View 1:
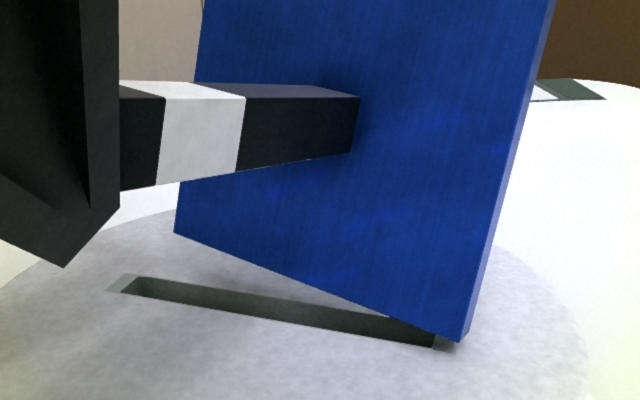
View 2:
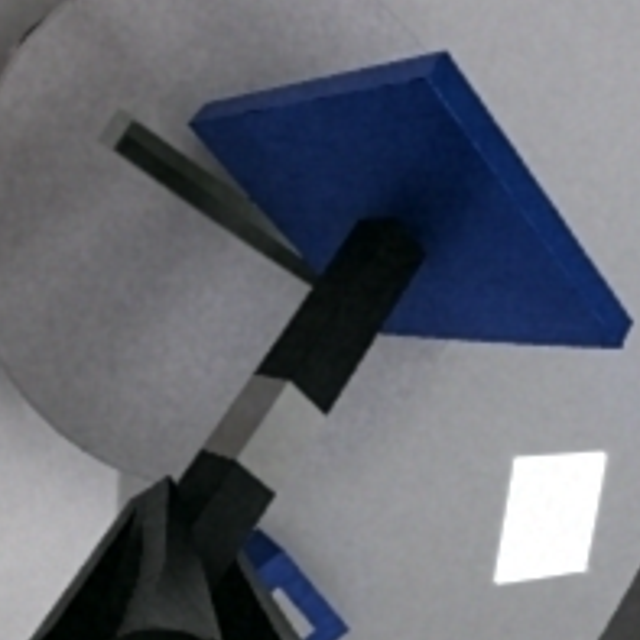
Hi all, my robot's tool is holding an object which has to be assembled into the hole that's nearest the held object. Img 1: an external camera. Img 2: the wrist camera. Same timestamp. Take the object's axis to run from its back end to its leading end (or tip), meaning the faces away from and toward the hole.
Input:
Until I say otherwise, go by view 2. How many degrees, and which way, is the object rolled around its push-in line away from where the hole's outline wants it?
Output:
11° clockwise.

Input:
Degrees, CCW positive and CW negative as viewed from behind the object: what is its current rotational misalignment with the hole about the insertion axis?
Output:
-11°

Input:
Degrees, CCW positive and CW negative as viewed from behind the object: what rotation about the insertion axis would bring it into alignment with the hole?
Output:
11°

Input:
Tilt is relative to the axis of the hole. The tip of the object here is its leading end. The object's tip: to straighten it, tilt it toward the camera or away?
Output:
Away, by 12°.

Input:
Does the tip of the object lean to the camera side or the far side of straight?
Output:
It leans to the camera side, by 12°.

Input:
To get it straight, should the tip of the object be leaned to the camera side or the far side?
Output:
Lean it 12° to the far side.

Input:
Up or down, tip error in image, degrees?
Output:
Down 7°

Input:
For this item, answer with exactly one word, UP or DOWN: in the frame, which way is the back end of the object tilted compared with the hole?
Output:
UP

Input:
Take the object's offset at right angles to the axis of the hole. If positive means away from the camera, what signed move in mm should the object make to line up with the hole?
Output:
-9 mm
